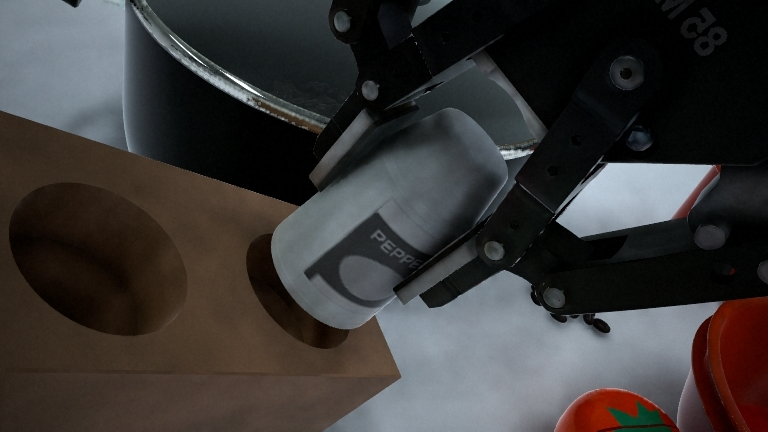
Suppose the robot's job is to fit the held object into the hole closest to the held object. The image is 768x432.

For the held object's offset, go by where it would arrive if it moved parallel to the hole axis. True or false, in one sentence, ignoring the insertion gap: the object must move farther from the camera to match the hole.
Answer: False, it must not move farther from the camera.
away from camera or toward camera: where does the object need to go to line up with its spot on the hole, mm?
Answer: toward camera, 2.6 mm
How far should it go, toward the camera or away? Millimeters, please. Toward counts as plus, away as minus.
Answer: +2.6 mm
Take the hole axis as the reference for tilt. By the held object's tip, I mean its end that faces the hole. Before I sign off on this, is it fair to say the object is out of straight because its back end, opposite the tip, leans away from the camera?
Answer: No
